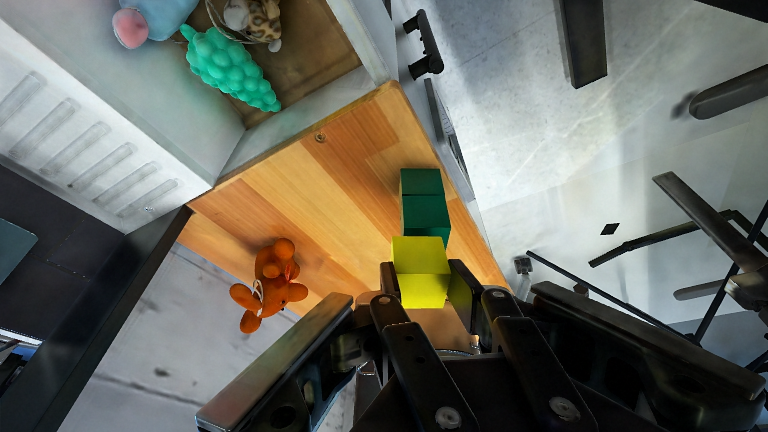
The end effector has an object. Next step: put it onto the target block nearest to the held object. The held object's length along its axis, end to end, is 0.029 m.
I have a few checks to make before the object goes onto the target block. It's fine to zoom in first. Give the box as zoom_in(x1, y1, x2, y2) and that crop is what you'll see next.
zoom_in(360, 210, 490, 340)
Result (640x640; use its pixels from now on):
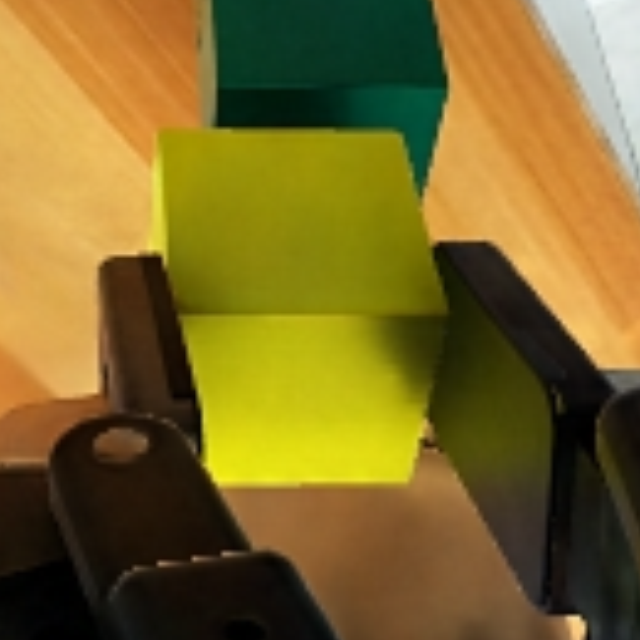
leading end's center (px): (268, 215)
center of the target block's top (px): (322, 161)
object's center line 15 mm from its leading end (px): (282, 306)
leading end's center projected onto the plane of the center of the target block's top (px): (262, 148)

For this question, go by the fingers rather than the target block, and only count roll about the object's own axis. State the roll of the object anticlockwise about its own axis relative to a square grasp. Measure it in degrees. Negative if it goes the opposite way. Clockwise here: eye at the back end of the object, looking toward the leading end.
-1.2

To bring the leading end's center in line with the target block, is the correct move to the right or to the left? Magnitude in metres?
right, 0.007 m

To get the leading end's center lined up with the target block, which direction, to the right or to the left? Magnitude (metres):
right, 0.007 m

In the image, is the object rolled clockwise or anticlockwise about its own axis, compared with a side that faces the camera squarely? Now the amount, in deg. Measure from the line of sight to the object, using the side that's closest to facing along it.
clockwise, 11.4°

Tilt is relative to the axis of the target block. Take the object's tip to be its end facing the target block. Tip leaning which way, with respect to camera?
Away from the camera.

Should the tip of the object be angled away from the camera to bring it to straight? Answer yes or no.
no

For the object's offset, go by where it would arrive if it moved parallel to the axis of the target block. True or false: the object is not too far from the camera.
True
